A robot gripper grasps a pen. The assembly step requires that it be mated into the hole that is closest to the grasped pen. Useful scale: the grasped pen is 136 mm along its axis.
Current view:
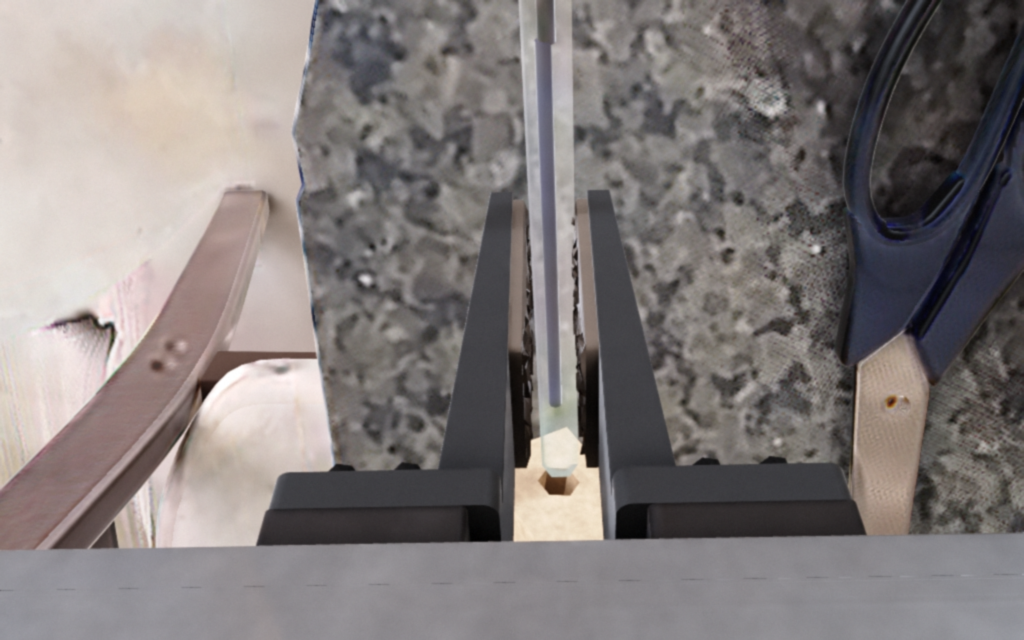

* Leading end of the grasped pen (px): [560, 465]
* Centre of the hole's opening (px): [558, 481]
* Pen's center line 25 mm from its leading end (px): [557, 386]
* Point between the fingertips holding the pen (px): [551, 254]
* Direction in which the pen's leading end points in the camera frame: [0.05, 0.74, 0.67]
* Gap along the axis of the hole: 3.7 mm
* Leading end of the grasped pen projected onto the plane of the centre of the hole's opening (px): [558, 476]
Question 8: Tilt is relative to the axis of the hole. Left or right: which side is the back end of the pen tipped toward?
Left
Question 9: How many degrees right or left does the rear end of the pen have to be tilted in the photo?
7° right.
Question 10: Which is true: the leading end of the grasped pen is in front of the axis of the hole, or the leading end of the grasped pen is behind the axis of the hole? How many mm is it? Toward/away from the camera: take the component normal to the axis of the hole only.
Behind, 1.5 mm
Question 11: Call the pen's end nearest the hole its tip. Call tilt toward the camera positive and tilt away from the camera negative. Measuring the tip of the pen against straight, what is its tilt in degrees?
-5°
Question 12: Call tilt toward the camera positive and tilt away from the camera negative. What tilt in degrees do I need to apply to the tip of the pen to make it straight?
+5°
